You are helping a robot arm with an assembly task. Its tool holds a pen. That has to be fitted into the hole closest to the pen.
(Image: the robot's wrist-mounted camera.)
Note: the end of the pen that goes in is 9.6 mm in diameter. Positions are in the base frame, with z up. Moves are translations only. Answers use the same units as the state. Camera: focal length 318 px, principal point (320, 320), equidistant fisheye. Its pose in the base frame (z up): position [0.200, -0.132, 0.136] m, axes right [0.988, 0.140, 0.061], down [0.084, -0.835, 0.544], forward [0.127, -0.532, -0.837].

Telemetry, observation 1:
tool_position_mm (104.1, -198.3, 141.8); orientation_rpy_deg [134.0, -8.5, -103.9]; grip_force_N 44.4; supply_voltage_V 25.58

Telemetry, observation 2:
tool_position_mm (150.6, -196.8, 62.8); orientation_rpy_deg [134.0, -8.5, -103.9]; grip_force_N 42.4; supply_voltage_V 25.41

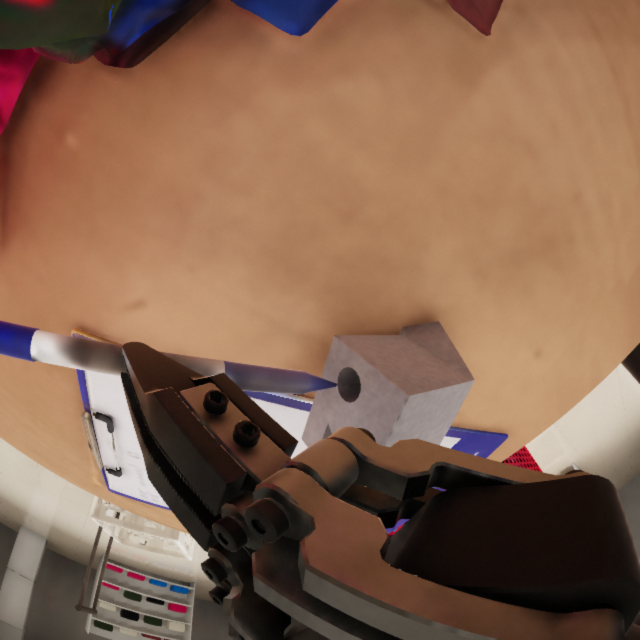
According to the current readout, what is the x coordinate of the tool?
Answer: 150.6

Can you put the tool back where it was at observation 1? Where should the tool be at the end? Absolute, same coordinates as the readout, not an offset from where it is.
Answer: (104.1, -198.3, 141.8)

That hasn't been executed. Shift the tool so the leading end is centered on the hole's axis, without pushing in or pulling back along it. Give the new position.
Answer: (153.7, -192.5, 67.1)
